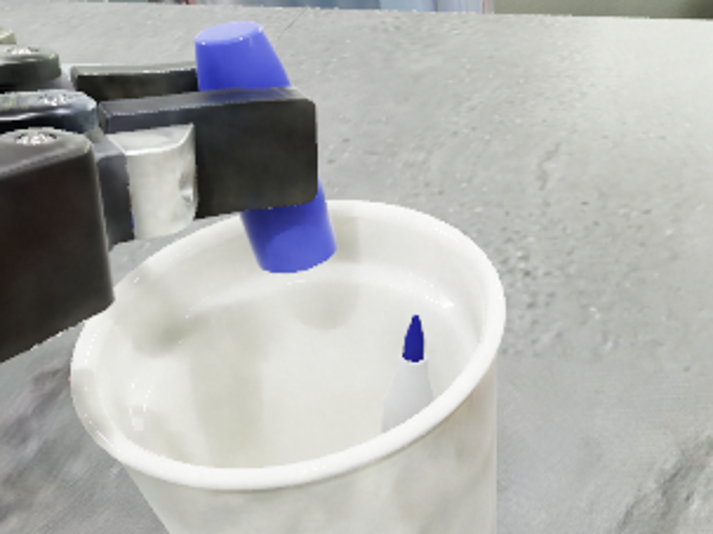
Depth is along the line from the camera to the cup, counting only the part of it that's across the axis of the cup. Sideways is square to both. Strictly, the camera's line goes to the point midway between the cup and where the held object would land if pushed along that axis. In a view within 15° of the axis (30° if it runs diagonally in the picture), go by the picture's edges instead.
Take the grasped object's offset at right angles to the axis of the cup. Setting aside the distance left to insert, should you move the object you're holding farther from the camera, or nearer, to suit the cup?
Nearer

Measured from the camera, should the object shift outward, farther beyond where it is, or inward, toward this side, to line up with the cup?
Inward

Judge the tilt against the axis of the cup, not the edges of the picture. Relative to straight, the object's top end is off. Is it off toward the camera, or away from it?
away

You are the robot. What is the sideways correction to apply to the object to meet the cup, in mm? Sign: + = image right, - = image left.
-4.7 mm

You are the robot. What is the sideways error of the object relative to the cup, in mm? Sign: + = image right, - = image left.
+4.7 mm

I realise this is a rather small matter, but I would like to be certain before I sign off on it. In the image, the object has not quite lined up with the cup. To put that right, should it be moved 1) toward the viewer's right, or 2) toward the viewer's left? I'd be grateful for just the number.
2

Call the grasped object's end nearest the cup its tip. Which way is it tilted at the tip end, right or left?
right

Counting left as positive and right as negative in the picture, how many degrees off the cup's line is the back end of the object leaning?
2°
